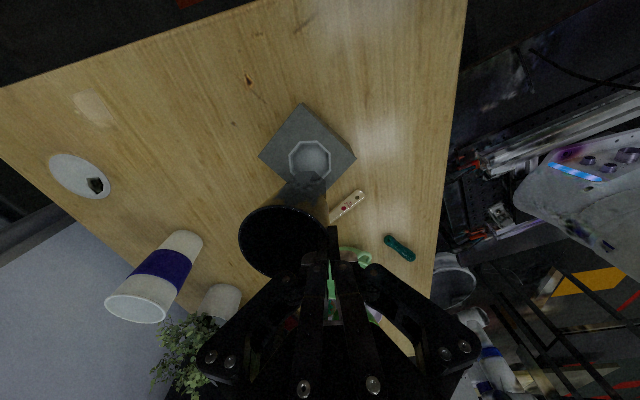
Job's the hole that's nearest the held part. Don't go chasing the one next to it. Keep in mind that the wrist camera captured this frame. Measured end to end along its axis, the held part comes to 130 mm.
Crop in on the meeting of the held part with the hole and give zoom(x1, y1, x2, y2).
zoom(220, 80, 410, 270)
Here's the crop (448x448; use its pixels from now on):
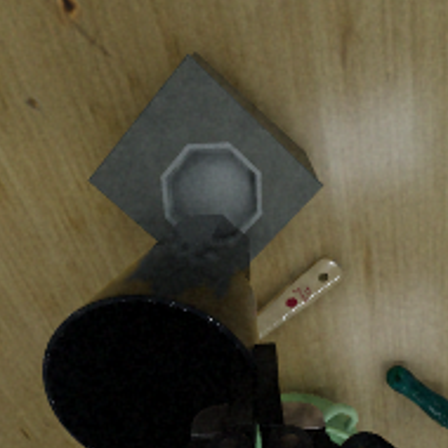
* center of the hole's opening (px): (211,195)
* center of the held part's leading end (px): (208,254)
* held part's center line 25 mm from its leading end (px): (201,271)
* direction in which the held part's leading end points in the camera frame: [0.11, -0.43, 0.90]
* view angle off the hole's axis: 8°
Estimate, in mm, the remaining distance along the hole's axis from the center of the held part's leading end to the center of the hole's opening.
Unclear when looking along the axis: roughly 0 to 24 mm. A side view would settle it.
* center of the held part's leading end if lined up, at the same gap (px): (210,197)
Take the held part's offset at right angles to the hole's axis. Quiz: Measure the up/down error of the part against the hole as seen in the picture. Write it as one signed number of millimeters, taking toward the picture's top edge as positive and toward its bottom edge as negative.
-34.0 mm
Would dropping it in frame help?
No
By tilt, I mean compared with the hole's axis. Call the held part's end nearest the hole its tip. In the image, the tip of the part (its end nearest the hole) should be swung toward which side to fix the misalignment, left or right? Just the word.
left
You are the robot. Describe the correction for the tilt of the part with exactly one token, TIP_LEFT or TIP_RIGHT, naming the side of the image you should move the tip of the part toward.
TIP_LEFT
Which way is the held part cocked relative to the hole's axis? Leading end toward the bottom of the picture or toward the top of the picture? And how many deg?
9° up
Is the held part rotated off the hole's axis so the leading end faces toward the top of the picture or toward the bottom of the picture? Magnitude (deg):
9° up
